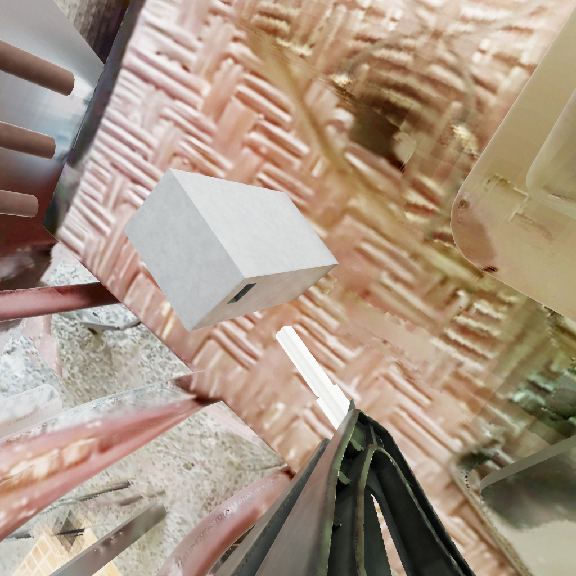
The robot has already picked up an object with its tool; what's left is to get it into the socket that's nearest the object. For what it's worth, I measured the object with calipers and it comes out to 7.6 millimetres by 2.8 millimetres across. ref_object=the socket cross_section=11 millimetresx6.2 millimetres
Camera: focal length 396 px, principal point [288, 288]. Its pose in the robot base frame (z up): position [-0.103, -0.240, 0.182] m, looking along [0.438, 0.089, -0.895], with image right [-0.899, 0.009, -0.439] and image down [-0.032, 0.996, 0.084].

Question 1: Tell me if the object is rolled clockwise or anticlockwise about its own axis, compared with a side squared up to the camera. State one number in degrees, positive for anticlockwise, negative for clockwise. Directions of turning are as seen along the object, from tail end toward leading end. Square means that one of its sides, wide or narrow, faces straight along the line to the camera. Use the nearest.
31

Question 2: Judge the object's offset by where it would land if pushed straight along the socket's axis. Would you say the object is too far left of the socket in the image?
No

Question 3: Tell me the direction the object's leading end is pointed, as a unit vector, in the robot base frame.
[0.69, -0.71, -0.15]

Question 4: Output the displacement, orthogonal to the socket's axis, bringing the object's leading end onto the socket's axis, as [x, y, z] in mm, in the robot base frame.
[2.8, 2.2, 2.0]

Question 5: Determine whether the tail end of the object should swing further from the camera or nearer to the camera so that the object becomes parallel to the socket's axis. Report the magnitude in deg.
Further, 10°

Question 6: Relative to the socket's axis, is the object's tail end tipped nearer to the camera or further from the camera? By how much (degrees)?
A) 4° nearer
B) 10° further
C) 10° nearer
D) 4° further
C
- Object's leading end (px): [282, 330]
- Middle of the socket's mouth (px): [241, 293]
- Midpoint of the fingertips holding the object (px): [353, 437]
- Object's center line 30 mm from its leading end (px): [338, 409]
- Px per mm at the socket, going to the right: 3.0
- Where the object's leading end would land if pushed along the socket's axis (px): [252, 286]
